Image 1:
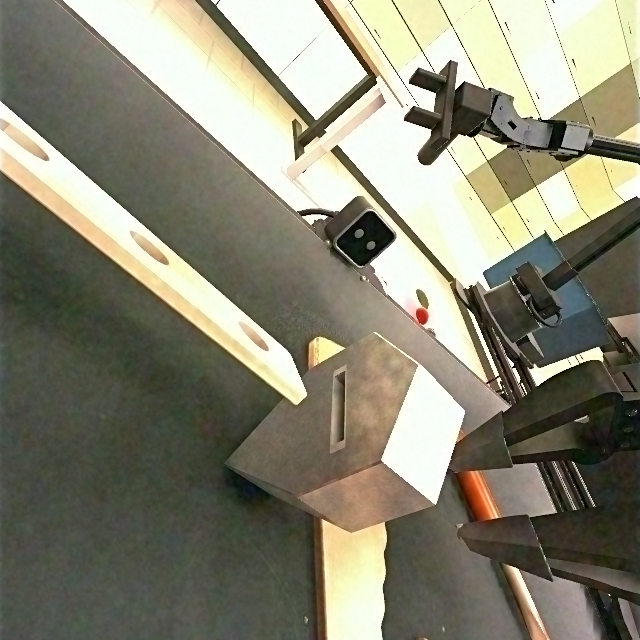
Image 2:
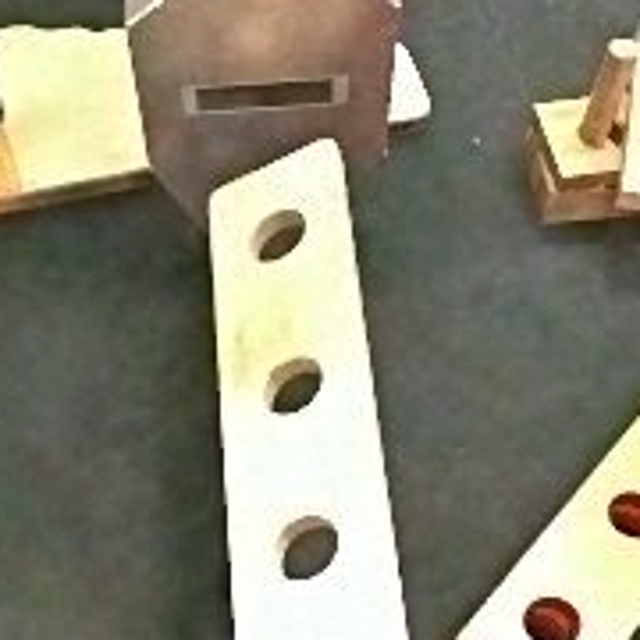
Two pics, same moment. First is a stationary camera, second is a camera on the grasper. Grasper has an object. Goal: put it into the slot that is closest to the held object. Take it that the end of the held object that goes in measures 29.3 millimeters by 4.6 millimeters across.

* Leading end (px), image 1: (293, 378)
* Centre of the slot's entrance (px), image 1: (338, 405)
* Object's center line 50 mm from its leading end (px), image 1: (168, 273)
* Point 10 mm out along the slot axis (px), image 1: (319, 388)
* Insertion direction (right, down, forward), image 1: [0.65, 0.62, 0.44]
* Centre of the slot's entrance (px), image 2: (265, 95)
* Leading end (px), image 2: (272, 172)
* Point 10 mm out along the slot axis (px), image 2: (268, 128)
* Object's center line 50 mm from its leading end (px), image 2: (291, 360)
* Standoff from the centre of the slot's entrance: 19 mm
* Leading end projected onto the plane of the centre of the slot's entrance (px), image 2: (267, 109)
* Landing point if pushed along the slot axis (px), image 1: (331, 409)
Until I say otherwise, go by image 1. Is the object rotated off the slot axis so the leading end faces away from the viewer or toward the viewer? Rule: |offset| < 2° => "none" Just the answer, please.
none
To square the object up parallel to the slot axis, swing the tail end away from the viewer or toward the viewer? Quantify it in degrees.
Away, 1°
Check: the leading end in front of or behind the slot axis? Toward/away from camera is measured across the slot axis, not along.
Behind
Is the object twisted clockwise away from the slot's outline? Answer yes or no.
No
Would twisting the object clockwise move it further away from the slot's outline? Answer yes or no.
No
